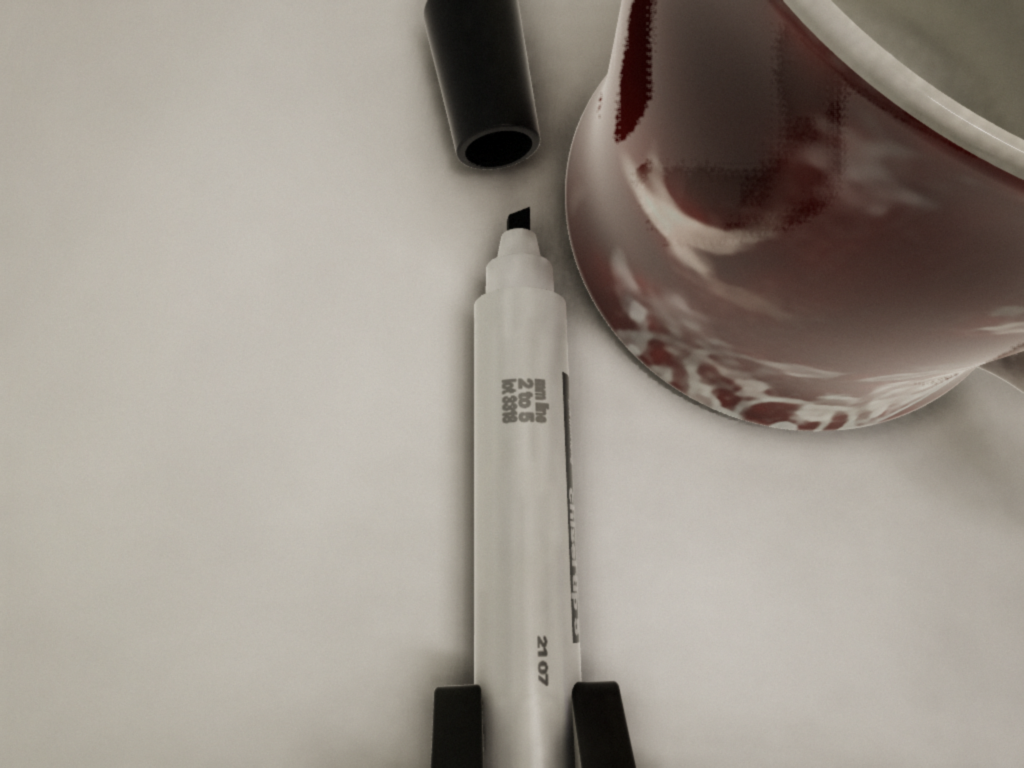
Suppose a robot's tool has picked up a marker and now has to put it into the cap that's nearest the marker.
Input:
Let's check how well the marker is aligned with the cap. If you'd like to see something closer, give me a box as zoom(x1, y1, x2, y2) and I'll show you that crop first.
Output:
zoom(350, 60, 680, 390)
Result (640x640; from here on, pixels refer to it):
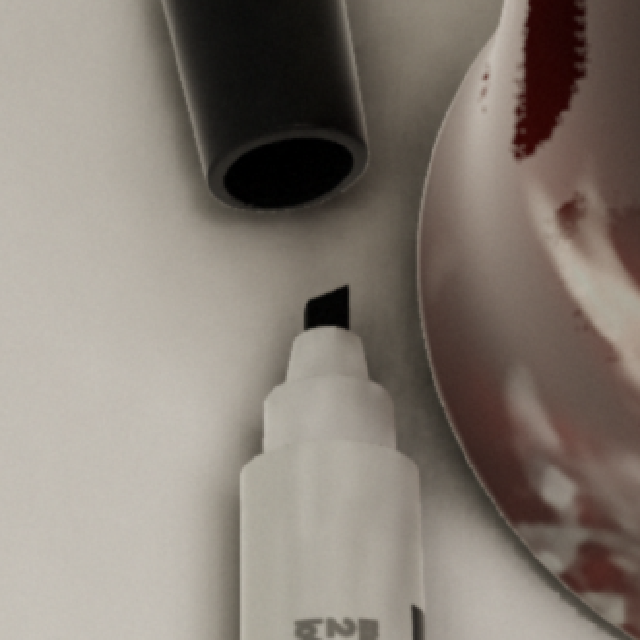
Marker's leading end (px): [331, 290]
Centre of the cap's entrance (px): [287, 172]
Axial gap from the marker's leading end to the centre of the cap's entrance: 14 mm
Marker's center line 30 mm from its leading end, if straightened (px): [387, 586]
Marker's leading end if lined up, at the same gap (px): [312, 300]

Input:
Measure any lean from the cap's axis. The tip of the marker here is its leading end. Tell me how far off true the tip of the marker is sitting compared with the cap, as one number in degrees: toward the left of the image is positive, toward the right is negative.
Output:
-8°

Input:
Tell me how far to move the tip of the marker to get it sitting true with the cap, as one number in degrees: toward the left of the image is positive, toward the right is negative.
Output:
8°

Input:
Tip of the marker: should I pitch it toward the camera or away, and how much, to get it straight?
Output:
Toward, 6°

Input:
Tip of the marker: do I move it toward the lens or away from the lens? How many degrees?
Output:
Toward the lens, 6°

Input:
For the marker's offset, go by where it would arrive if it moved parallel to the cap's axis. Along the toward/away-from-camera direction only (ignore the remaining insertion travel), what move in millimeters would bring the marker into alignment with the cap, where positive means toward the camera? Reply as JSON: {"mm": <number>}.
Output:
{"mm": -1}

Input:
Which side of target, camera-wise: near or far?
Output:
Near.
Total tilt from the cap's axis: 10°
